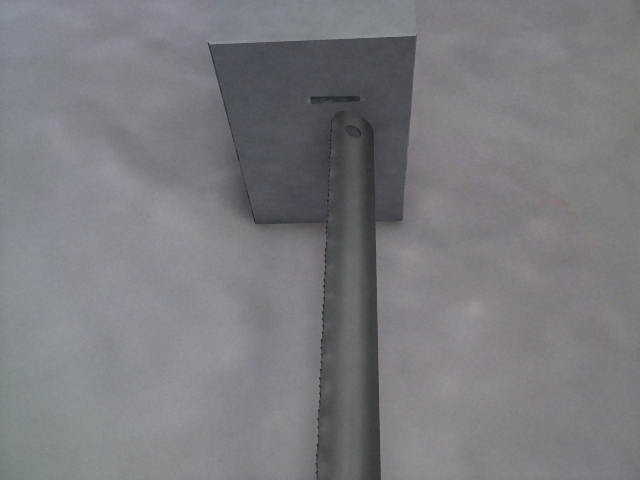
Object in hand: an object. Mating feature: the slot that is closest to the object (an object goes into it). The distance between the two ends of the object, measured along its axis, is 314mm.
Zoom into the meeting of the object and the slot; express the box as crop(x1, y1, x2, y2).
crop(280, 80, 460, 260)
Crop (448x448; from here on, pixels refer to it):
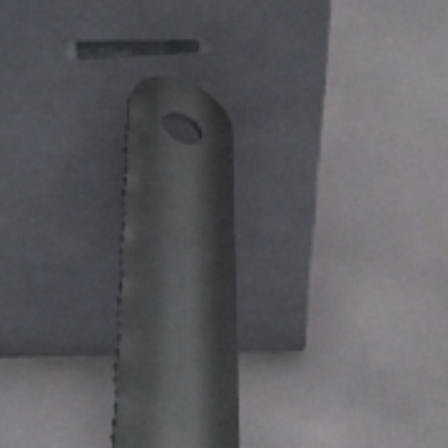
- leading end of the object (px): [181, 82]
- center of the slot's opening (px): [137, 49]
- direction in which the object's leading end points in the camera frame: [0.04, -0.77, 0.63]
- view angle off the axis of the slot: 44°
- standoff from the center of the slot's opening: 2.5 mm
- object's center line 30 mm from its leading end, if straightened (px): [185, 345]
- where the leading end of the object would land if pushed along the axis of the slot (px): [180, 63]

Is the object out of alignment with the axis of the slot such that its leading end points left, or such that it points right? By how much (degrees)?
right, 1°

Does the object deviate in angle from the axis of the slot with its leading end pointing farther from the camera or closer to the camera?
farther

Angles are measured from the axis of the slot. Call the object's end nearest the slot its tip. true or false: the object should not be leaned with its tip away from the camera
true

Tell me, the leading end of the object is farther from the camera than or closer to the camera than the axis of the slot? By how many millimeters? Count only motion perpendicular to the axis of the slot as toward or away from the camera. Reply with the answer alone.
farther, 1.8 mm
